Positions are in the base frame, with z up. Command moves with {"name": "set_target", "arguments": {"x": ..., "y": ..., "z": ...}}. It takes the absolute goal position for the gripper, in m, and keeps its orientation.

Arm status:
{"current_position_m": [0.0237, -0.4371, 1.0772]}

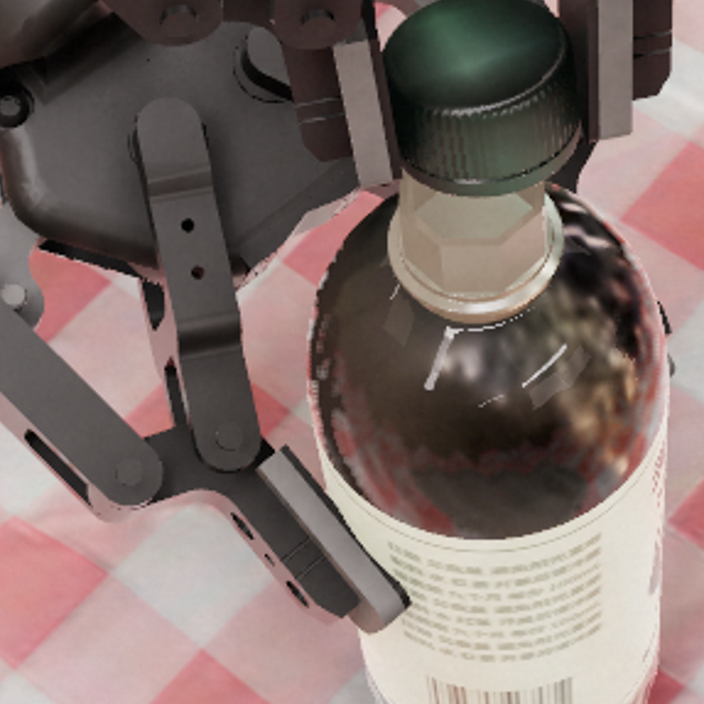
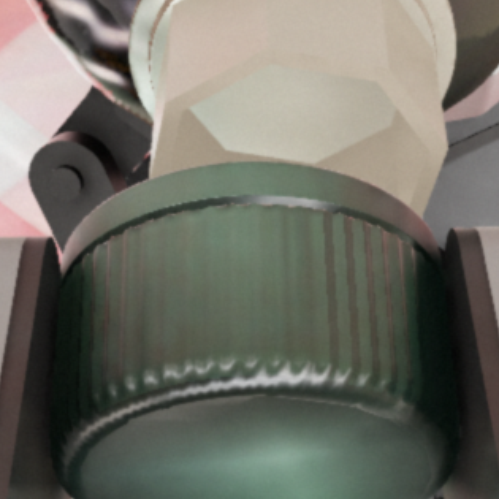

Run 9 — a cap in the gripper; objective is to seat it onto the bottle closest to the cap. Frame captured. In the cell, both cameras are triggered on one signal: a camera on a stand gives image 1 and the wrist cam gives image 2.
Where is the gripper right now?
[0.0237, -0.4371, 1.0772]
